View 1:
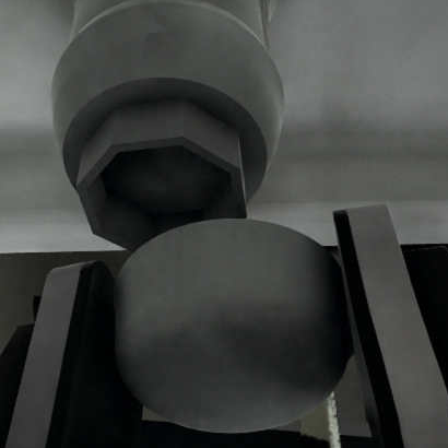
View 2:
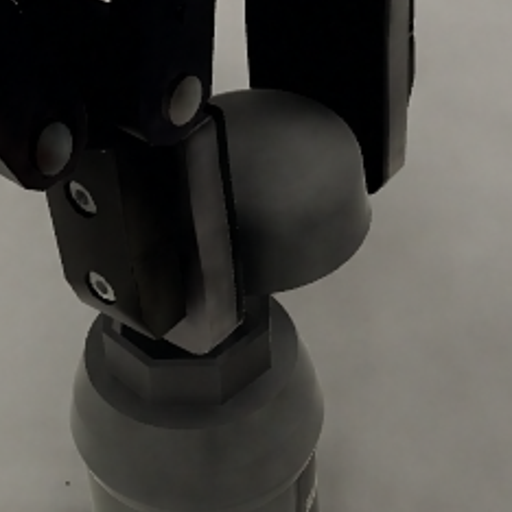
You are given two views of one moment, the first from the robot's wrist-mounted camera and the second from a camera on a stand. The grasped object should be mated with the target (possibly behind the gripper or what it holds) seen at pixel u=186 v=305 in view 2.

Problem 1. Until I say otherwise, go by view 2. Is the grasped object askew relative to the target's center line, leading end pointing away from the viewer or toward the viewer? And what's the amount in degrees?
toward, 2°
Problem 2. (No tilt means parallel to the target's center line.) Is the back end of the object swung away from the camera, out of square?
Yes
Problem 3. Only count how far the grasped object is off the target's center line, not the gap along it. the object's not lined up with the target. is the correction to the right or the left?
to the left
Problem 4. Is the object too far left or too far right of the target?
right
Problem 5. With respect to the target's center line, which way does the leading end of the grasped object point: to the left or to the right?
right
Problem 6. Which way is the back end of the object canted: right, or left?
It's canted left.
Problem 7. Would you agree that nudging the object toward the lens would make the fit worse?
No
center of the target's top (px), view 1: (163, 202)
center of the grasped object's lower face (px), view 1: (230, 303)
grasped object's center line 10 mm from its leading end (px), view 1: (232, 366)
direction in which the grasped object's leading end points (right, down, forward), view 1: [0.01, -0.67, 0.74]
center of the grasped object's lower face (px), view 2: (253, 214)
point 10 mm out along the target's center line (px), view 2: (181, 254)
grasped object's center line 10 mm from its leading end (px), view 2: (248, 157)
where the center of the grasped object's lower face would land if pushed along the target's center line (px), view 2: (256, 292)
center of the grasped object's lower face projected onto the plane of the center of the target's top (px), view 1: (226, 222)
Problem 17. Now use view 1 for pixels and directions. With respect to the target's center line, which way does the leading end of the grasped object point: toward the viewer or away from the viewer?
away
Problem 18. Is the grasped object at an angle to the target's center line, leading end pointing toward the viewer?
no
